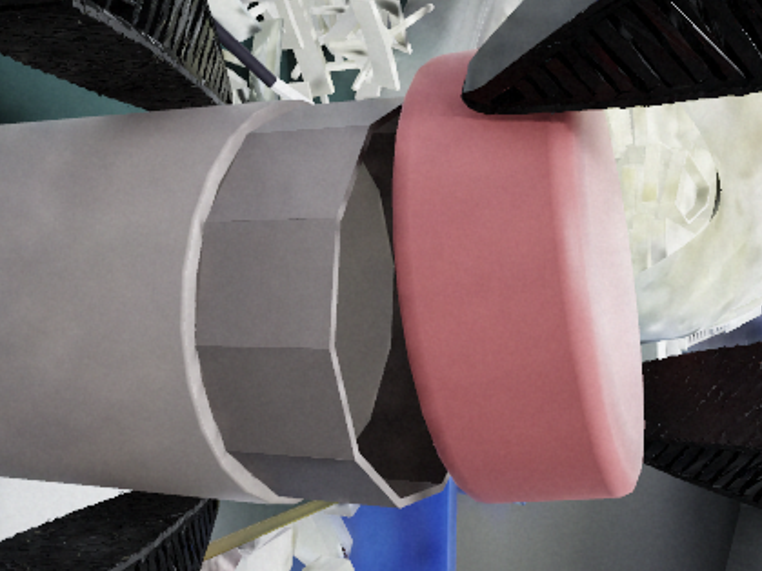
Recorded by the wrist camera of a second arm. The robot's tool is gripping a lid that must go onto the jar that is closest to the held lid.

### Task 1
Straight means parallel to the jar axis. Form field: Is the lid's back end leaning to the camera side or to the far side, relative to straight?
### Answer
The back end leans 5° to the far side.

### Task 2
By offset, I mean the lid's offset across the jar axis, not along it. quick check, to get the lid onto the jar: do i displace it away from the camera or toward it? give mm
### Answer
toward the camera, 3 mm

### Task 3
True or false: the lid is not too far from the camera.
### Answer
False

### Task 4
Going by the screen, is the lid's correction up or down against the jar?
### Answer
The correction is down on the screen.

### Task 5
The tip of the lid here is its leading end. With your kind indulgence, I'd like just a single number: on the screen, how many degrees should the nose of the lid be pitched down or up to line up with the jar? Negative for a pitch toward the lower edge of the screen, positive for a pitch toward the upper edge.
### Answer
+6°

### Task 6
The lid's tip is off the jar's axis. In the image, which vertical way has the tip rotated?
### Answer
Down

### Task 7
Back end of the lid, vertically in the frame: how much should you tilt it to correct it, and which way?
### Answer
6°, down
